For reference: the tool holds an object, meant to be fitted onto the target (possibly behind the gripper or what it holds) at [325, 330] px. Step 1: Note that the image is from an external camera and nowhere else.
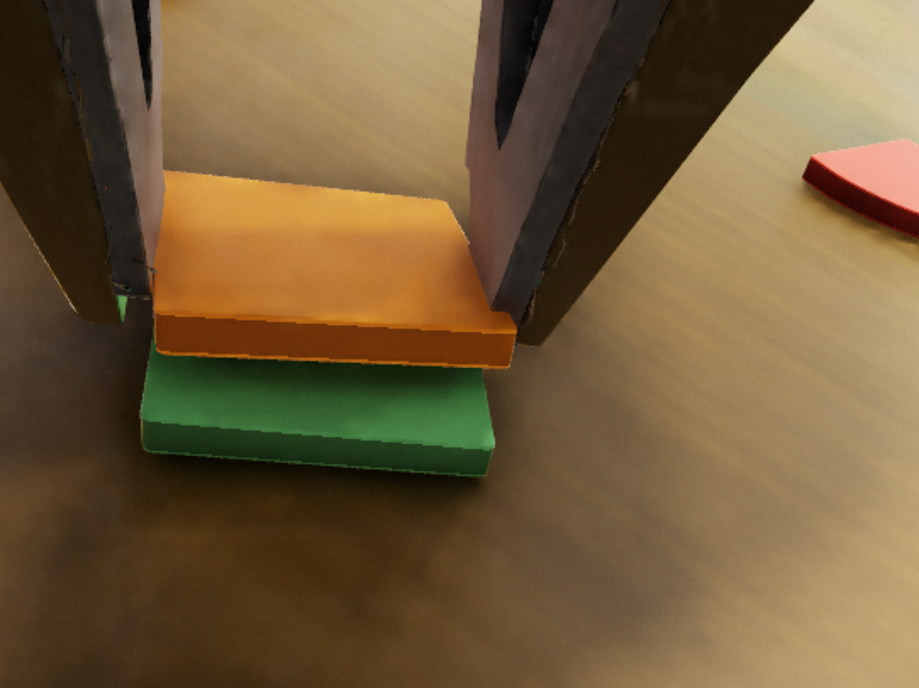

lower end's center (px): (322, 285)
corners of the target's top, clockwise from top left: (168, 222), (465, 264), (498, 448), (137, 417)
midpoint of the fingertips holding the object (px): (324, 279)
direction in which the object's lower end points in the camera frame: [-0.23, 0.76, 0.61]
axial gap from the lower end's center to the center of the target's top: 2.3 mm
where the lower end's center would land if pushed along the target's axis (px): (320, 309)
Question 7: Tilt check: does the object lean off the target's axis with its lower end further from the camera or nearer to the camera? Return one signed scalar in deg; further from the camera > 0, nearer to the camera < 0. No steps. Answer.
-8
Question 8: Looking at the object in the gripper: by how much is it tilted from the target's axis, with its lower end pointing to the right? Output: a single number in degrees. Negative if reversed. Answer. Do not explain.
1
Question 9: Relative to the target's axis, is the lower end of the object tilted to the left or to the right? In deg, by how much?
right, 1 degree
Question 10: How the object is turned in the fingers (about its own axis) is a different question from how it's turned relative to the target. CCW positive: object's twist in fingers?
+5°
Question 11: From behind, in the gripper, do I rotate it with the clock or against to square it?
with
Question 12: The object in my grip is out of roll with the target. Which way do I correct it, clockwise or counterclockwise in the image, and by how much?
Clockwise, by 6°.
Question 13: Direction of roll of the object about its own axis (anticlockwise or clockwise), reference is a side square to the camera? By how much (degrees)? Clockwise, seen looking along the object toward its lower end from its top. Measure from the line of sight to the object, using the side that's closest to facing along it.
anticlockwise, 9 degrees
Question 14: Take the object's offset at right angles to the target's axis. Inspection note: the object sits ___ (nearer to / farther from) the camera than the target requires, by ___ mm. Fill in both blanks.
Farther from, 2.7 mm
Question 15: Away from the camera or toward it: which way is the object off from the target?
away
